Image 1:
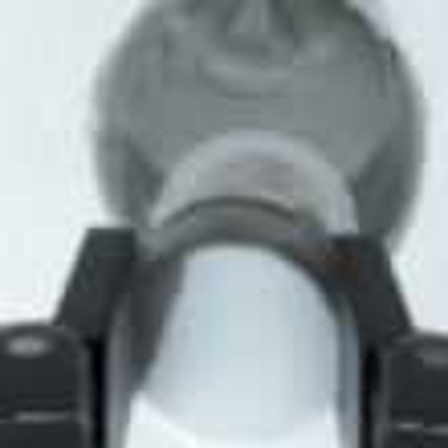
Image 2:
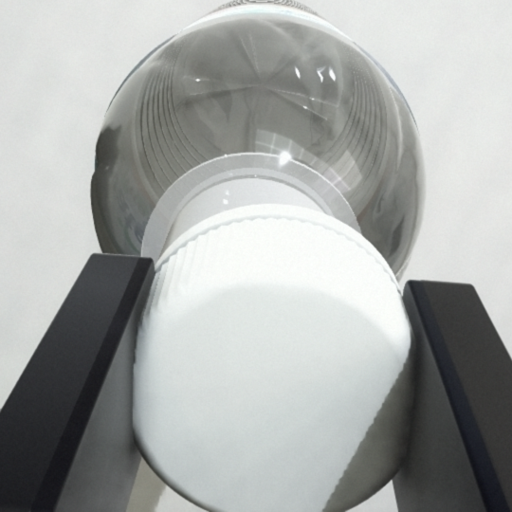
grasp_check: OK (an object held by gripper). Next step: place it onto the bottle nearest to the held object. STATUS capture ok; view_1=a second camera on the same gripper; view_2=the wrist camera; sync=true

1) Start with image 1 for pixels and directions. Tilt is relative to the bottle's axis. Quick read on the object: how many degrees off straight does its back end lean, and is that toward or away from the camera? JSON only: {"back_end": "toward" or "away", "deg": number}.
{"back_end": "toward", "deg": 3}
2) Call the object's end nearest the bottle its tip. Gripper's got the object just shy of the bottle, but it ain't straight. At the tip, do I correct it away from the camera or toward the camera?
Toward
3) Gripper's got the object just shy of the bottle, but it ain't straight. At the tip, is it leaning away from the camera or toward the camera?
Away
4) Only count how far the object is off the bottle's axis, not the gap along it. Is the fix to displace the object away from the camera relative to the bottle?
No
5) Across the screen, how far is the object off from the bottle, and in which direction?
2.5 mm to the left
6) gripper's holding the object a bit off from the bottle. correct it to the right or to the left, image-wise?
to the right
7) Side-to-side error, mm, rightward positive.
-2.5 mm
